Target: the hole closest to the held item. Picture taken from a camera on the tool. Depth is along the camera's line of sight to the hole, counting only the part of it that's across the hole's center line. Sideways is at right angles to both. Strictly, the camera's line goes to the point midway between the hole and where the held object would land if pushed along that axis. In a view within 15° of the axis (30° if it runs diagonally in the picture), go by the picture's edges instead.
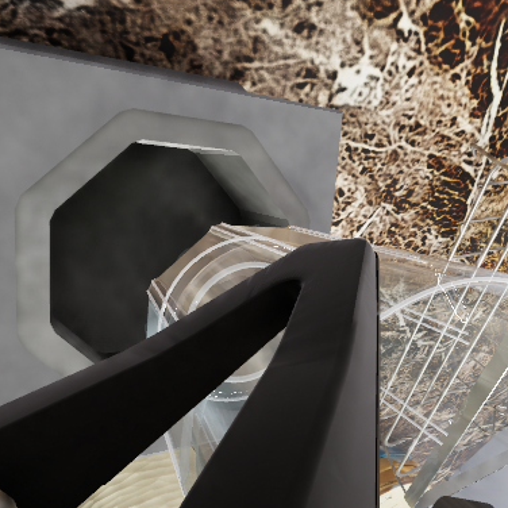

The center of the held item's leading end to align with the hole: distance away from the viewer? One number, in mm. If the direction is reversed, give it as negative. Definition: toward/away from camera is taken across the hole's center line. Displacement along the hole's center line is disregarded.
-25
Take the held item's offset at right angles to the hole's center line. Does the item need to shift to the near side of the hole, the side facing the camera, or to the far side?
near
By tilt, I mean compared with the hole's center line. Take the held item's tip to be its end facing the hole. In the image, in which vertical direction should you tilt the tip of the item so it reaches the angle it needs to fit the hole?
Down
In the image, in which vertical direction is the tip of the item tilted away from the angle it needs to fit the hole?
Up
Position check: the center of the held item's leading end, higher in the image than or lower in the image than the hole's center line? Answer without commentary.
Lower
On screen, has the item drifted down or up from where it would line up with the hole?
Down
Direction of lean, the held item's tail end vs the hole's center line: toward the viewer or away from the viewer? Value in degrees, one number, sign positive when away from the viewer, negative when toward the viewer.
-1
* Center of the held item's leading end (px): (245, 321)
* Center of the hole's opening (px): (184, 270)
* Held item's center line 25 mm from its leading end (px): (280, 352)
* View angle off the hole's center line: 24 deg
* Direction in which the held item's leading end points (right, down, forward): [-0.51, -0.30, 0.80]
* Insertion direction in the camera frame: [-0.58, -0.22, 0.78]
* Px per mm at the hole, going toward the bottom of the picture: 3.4
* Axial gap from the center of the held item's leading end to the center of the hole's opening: 5 mm
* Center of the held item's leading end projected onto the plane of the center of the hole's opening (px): (238, 317)
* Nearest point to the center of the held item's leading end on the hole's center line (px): (190, 273)
